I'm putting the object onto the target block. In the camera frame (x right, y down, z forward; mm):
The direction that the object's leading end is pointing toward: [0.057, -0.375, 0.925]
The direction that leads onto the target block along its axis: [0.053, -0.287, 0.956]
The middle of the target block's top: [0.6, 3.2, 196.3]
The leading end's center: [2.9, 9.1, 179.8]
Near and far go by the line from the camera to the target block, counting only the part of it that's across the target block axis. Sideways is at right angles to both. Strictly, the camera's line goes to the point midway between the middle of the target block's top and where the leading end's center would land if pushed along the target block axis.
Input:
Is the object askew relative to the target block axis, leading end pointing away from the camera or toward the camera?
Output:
toward
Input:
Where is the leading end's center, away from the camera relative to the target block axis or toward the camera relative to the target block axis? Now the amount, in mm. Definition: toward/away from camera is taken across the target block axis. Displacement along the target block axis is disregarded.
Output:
0 mm
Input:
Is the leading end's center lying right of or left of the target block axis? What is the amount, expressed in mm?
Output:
3 mm right
